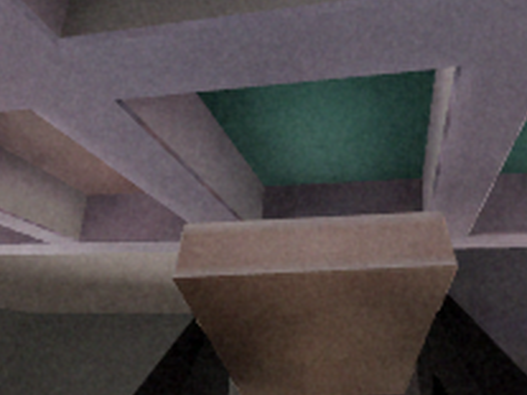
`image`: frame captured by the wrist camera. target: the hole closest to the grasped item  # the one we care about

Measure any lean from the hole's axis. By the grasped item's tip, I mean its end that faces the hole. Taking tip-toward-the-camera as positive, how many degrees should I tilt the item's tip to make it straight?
21 degrees

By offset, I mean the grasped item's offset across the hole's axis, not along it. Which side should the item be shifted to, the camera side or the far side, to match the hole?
The camera side, 11.5 mm.

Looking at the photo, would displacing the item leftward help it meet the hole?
Yes

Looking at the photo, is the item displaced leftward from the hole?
No

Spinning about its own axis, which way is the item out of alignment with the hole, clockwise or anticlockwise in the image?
It's out clockwise.

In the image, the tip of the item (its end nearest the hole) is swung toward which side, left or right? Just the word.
left
